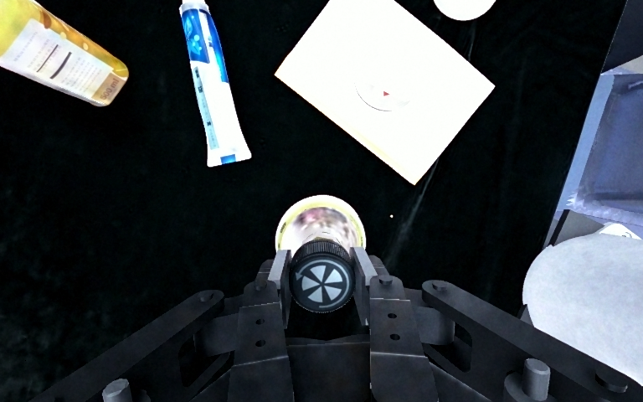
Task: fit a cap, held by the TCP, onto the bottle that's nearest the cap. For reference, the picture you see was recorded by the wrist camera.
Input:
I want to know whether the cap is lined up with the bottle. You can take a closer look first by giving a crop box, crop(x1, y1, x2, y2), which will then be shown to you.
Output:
crop(270, 210, 370, 310)
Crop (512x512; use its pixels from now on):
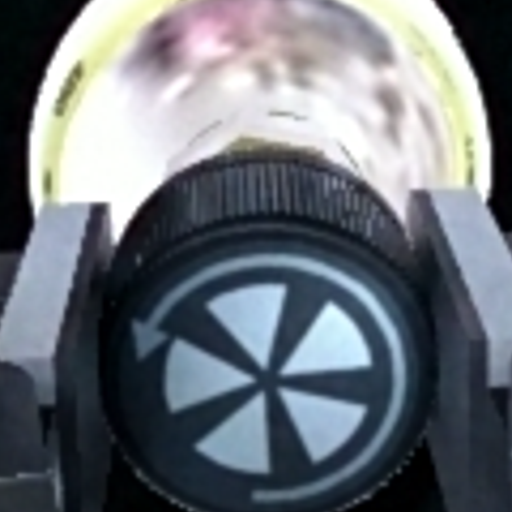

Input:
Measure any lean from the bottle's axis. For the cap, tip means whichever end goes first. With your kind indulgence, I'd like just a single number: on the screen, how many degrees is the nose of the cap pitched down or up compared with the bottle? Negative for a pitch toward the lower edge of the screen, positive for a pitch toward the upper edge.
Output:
+14°

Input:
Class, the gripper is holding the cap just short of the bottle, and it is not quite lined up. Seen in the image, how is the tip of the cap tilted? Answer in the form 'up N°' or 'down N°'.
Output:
up 14°

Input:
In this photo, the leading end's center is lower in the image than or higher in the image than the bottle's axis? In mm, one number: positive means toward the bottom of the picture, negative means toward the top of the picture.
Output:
3

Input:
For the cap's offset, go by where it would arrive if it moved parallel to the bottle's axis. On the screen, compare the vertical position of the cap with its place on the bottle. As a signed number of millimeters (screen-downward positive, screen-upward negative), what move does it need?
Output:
-3 mm
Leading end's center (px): (264, 295)
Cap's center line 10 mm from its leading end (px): (266, 345)
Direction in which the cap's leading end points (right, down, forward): [-0.02, -0.25, 0.97]
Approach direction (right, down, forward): [-0.01, -0.01, 1.00]
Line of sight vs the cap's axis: 27°
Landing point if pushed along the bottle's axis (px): (263, 270)
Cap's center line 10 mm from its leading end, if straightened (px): (265, 320)
